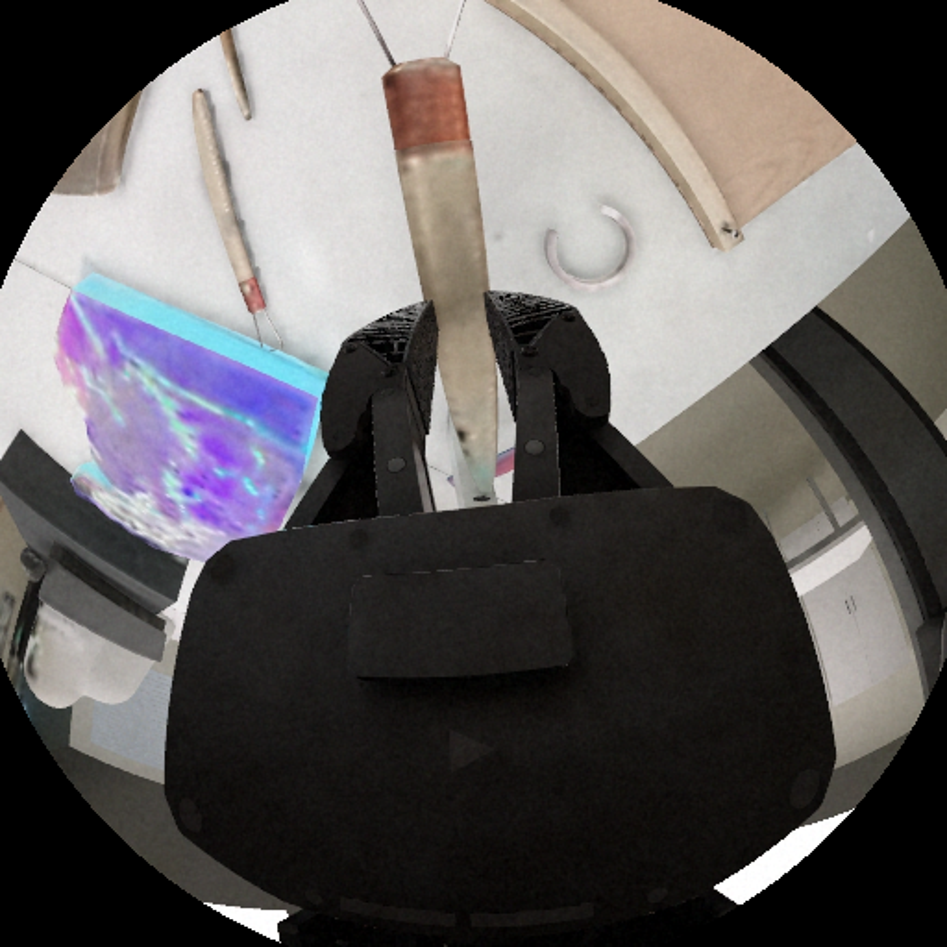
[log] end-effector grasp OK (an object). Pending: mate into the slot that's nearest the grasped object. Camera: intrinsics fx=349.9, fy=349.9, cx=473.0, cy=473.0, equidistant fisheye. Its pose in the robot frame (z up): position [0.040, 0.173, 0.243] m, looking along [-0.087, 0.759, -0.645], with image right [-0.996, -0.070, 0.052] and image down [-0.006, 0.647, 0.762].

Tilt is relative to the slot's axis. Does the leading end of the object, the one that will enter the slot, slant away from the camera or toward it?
away

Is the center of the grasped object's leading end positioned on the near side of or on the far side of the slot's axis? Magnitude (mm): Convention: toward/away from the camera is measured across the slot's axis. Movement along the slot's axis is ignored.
2.4 mm to the far side

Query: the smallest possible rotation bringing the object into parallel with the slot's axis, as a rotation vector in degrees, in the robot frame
[0, 0, -10]

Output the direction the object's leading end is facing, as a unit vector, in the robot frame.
[-0.18, 0.98, 0.01]

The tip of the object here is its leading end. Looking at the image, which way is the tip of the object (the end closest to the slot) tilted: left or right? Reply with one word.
right

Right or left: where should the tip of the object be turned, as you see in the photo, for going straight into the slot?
left

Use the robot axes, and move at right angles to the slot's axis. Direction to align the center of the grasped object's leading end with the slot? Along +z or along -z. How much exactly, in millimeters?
1.8 mm +z

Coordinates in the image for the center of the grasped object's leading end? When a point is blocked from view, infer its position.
(486, 494)

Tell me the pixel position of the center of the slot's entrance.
(481, 498)

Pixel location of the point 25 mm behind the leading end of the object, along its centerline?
(483, 471)

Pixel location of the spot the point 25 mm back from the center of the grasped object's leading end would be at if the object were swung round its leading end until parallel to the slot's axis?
(490, 471)

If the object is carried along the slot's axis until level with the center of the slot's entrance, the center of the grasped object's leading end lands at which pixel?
(486, 496)
